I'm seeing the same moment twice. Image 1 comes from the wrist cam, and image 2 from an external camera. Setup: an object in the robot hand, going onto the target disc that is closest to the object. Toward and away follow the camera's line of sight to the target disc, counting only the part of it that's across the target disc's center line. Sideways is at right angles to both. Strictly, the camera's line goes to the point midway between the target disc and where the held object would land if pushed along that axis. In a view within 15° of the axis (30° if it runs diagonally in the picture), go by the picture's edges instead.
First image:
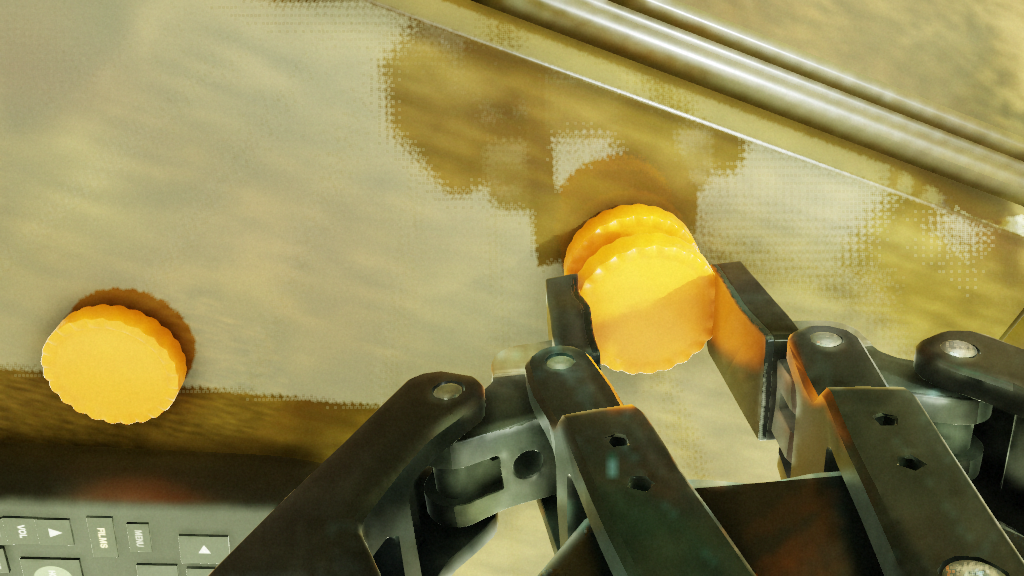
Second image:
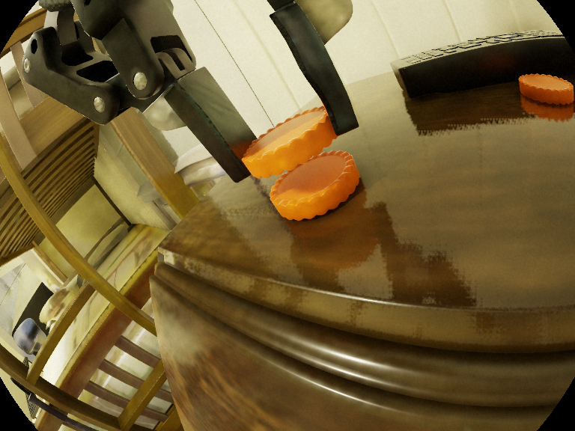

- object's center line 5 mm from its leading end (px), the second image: [287, 135]
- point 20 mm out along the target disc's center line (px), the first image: [651, 325]
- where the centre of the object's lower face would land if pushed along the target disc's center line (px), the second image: [310, 175]
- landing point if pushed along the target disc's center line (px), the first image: [633, 272]
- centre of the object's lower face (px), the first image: [642, 297]

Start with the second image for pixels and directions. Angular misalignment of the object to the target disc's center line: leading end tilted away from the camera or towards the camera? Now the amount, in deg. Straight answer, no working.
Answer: 1.0 degrees away
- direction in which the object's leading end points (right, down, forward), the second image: [0.49, 0.71, 0.51]
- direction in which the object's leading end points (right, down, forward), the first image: [-0.05, -0.49, 0.87]
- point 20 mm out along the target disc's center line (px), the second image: [280, 123]
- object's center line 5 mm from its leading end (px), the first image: [646, 309]
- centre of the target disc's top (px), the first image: [634, 278]
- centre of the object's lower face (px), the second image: [294, 148]

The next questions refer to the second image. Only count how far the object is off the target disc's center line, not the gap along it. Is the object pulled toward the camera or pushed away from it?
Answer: pulled
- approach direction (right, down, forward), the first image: [-0.04, -0.51, 0.86]
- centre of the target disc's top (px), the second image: [309, 174]
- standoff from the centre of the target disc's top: 11 mm
